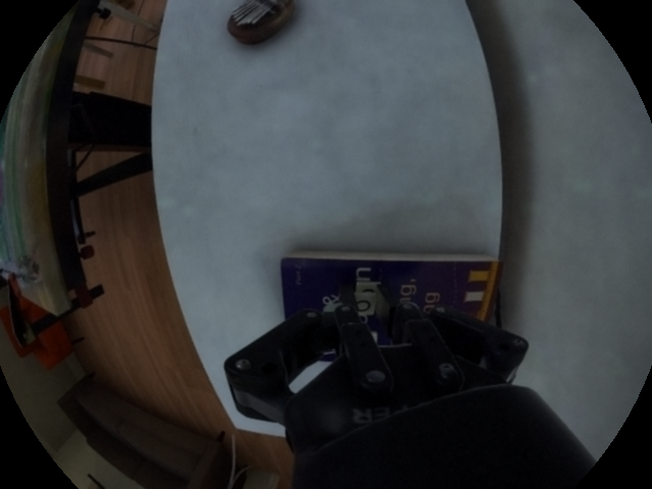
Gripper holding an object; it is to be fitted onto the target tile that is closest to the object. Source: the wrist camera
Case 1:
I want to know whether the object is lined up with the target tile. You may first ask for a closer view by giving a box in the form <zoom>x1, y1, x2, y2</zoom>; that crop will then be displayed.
<zoom>300, 240, 410, 350</zoom>
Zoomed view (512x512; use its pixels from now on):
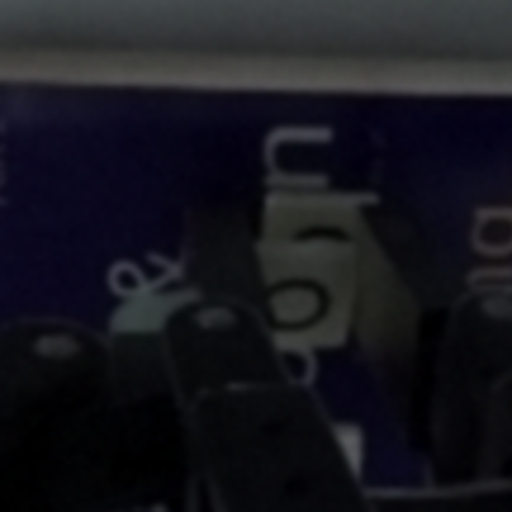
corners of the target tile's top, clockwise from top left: [265, 200], [384, 202], [374, 306], [260, 304]
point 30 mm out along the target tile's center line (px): [333, 349]
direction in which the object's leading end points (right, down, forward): [0.00, -0.42, 0.91]
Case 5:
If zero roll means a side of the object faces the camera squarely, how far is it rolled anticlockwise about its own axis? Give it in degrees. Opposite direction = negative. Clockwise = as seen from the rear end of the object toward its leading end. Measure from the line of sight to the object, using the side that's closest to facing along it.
-15
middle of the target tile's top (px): [321, 254]
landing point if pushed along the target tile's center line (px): [288, 261]
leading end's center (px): [290, 288]
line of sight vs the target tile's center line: 27°
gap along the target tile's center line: 9.2 mm
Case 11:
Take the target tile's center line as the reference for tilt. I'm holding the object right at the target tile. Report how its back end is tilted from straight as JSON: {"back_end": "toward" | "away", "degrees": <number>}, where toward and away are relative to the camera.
{"back_end": "away", "degrees": 11}
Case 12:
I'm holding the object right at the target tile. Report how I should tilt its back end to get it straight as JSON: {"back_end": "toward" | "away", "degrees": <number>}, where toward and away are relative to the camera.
{"back_end": "toward", "degrees": 11}
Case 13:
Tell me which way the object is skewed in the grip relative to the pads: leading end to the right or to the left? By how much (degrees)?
Unclear from this view: probably between 36° left and 5° right. A closer look or another angle would help.
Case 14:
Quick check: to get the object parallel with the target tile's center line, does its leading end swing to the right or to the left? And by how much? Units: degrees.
4° right
